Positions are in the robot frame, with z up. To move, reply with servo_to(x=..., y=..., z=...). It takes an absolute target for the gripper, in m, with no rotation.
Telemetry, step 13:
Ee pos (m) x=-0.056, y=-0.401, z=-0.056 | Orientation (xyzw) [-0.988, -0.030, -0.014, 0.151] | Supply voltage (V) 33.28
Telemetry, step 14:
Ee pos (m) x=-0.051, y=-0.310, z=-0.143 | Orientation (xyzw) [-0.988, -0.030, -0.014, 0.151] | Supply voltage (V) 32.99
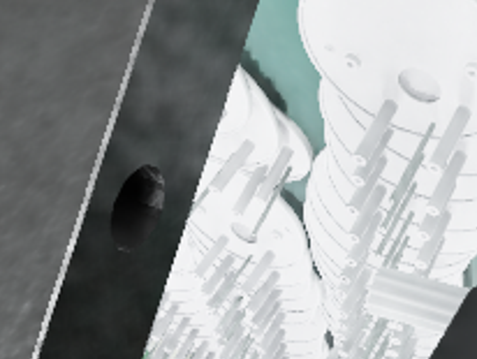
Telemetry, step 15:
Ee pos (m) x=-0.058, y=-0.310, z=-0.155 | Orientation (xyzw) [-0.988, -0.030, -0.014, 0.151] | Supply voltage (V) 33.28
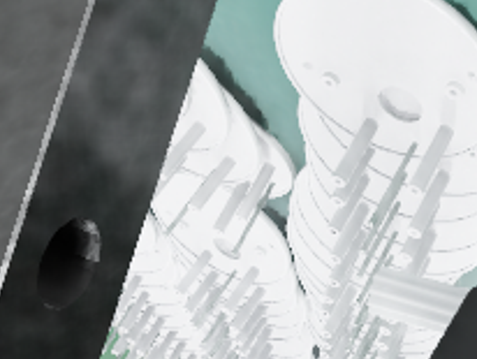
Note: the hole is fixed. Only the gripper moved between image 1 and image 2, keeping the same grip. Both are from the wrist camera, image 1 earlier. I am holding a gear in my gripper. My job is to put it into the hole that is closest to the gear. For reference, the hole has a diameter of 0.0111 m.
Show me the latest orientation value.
[-0.988, -0.030, -0.014, 0.151]

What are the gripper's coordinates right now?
x=-0.058, y=-0.310, z=-0.155
